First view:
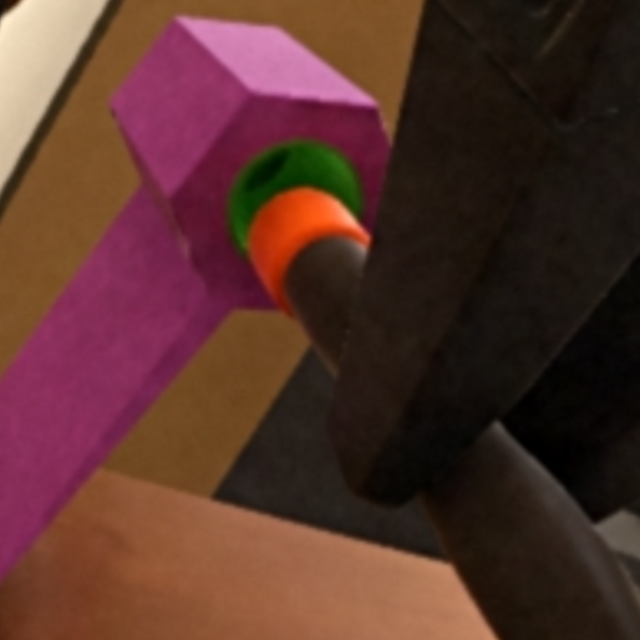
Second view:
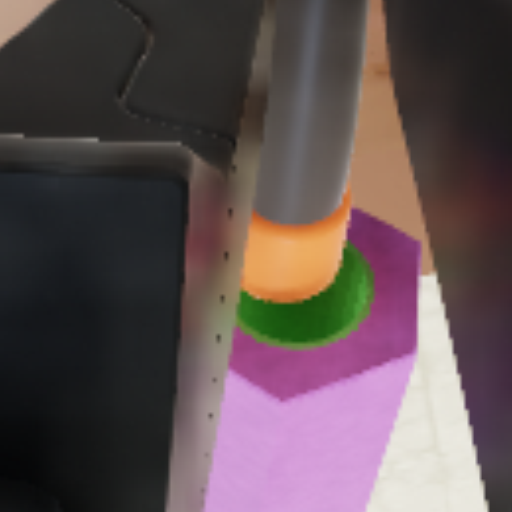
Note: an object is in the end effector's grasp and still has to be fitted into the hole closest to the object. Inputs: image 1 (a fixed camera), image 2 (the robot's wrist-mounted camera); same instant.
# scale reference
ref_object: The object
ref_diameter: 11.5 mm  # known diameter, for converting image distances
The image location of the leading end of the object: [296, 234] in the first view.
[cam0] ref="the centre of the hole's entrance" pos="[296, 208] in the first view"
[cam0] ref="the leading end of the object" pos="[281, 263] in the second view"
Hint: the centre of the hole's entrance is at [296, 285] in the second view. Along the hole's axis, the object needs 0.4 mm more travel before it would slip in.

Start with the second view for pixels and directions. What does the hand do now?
Shift the object 1.9 mm right and 2.2 mm toward the camera. Then slide it straight in.

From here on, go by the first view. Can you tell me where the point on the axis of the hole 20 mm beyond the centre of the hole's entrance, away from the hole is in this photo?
[356, 277]

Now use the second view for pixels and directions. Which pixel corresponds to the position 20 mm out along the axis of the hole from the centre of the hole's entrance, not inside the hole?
[316, 162]

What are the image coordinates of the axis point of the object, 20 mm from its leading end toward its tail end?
[300, 135]

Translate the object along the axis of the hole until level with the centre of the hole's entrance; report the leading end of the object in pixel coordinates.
[281, 265]

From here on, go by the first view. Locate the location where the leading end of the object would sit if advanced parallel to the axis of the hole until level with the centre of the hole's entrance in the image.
[295, 233]

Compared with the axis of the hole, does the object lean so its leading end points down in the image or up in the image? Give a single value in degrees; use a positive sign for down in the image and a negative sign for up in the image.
-1.1
